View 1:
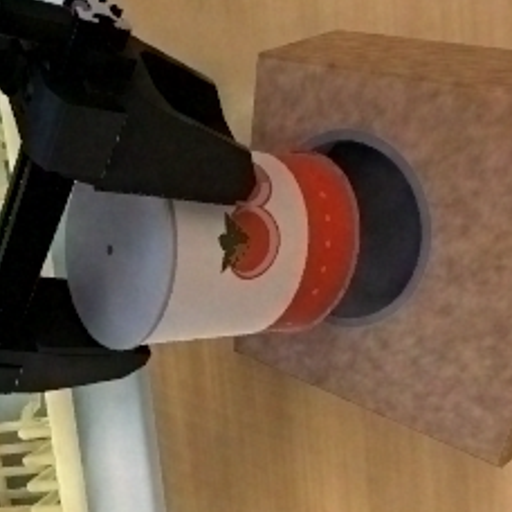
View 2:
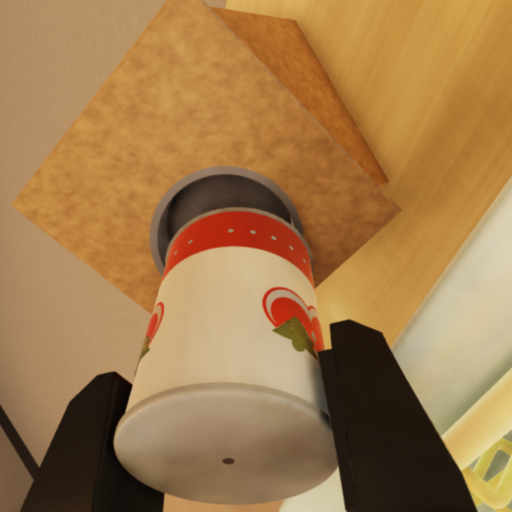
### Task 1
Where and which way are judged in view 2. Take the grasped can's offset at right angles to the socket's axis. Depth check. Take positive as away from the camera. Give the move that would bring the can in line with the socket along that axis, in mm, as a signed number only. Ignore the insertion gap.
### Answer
-3.3
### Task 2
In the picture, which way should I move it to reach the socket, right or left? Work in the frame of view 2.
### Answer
left
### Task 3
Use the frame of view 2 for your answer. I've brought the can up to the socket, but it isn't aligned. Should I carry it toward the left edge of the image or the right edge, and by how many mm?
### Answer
The left edge, 5.0 mm
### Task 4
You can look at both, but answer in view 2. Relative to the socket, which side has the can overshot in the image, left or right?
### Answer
Right
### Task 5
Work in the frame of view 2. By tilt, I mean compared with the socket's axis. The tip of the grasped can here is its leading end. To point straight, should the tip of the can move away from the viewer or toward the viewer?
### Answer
away
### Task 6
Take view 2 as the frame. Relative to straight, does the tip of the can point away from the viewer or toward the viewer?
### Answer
toward
